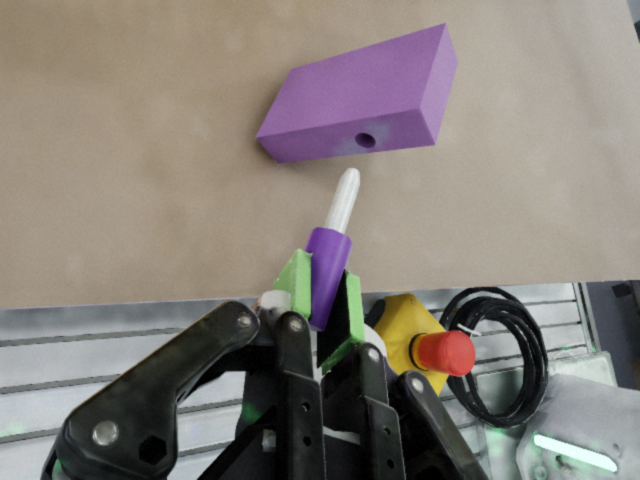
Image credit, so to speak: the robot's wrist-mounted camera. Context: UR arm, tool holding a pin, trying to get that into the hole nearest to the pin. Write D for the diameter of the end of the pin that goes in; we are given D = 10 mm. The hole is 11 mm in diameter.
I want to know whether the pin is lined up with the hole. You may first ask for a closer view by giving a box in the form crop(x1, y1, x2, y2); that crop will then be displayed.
crop(250, 100, 420, 270)
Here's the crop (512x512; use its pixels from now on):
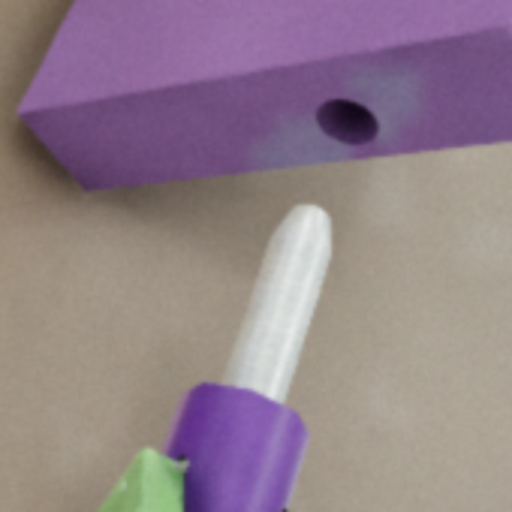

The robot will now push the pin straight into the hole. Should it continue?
No. Swing the pin's tail end 4° to the near side, pivoting on its leading end. Shift the pin 2.0 mm to the far side. Then guide it straight in.
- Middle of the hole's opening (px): (347, 122)
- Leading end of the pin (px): (311, 214)
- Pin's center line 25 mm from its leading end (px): (267, 348)
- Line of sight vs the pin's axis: 59°
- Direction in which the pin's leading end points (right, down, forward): [0.30, -0.89, 0.34]
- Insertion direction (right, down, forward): [0.33, -0.86, 0.40]
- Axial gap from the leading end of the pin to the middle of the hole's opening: 21.4 mm
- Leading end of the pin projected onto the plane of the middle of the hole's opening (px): (348, 114)
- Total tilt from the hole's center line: 4°
